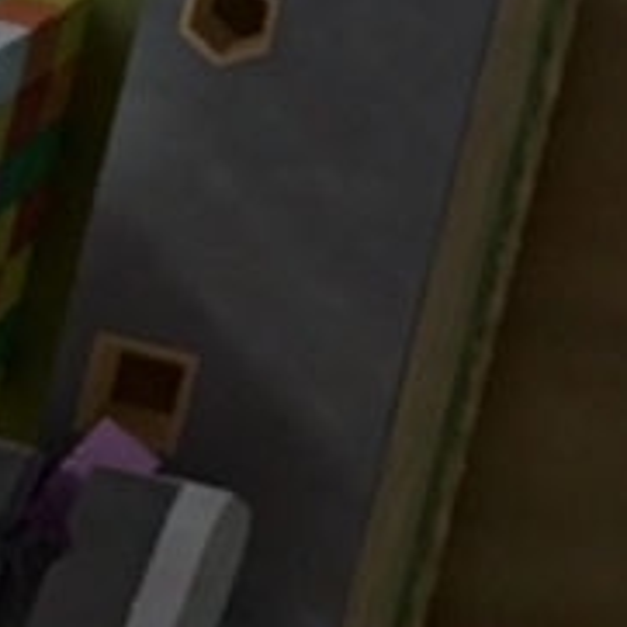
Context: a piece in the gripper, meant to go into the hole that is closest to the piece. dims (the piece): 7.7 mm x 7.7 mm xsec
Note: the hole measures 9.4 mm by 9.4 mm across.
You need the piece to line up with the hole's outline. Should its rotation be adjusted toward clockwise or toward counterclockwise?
It should be adjusted toward counterclockwise.
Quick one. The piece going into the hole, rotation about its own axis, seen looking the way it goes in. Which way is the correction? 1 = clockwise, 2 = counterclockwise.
2
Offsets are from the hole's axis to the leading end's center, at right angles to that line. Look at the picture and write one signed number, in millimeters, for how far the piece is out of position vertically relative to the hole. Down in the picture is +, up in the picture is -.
+2.5 mm
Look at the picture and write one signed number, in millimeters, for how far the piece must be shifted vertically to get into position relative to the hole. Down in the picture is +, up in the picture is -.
-2.5 mm
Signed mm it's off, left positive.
-2.7 mm
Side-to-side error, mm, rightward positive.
2.7 mm
